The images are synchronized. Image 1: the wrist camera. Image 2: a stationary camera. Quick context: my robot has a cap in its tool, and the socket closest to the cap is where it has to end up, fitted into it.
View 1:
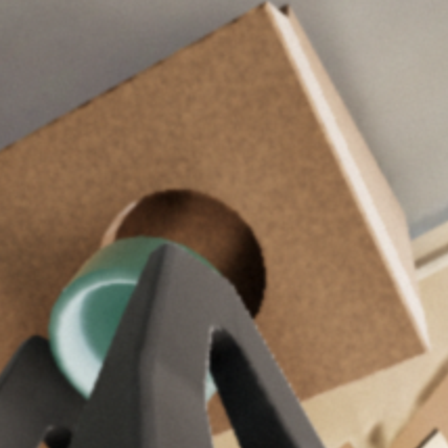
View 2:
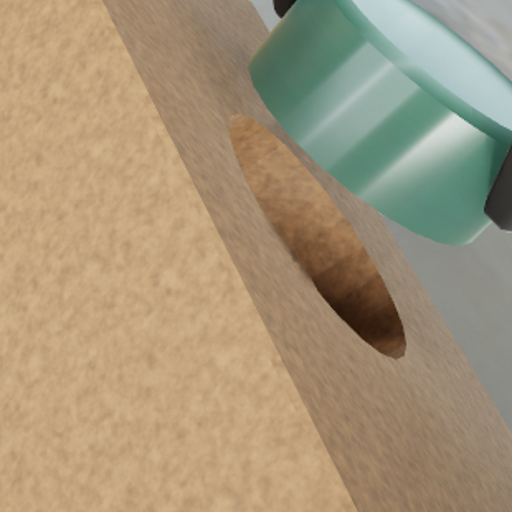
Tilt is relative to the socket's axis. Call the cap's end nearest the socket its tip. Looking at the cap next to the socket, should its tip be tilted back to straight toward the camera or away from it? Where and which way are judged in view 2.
Its tip should be tilted back toward the camera.
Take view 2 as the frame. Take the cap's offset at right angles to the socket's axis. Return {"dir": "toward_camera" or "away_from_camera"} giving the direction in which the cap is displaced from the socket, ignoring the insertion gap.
{"dir": "toward_camera"}
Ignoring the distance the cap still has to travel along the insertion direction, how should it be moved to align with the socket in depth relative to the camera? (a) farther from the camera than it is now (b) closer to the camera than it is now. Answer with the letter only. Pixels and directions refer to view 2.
a
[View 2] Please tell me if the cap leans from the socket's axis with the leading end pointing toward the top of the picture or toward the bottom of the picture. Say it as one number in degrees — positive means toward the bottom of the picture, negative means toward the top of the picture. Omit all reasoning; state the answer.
13
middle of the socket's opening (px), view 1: (179, 275)
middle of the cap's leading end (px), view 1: (154, 314)
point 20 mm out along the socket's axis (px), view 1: (148, 302)
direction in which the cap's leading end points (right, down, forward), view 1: [0.24, -0.48, 0.84]
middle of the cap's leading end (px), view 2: (361, 143)
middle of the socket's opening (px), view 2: (318, 231)
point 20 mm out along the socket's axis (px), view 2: (491, 120)
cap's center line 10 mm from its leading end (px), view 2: (430, 68)
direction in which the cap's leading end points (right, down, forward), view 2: [-0.53, 0.72, 0.45]
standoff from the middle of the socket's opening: 8.9 mm
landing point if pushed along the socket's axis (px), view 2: (287, 192)
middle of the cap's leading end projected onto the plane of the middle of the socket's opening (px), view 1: (168, 301)
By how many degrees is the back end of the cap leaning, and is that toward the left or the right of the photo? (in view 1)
2°, toward the left.
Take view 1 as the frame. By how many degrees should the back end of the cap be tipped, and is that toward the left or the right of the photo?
2°, toward the right.
